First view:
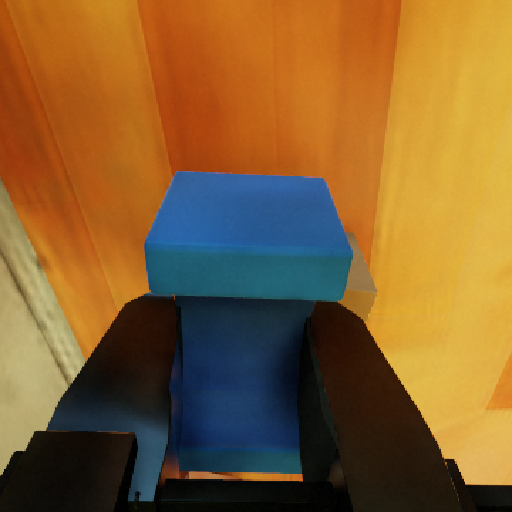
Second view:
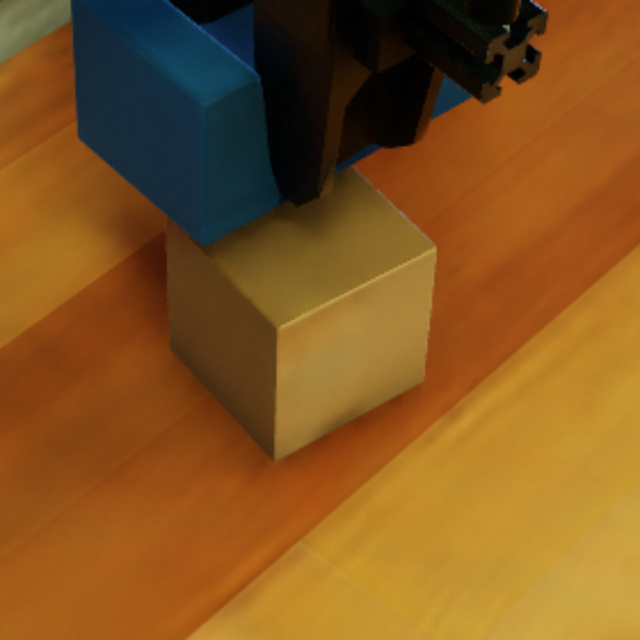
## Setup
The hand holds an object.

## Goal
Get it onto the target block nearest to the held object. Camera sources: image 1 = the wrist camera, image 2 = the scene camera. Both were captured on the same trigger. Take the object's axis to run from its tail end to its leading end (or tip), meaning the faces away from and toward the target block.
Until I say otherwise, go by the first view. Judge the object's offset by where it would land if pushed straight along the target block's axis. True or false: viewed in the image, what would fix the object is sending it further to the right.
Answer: True
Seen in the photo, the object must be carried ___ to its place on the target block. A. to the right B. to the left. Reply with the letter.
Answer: A
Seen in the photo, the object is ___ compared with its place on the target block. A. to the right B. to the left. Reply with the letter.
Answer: B
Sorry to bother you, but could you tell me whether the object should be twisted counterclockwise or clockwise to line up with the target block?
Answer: Clockwise
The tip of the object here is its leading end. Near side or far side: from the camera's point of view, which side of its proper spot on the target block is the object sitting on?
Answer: Near side
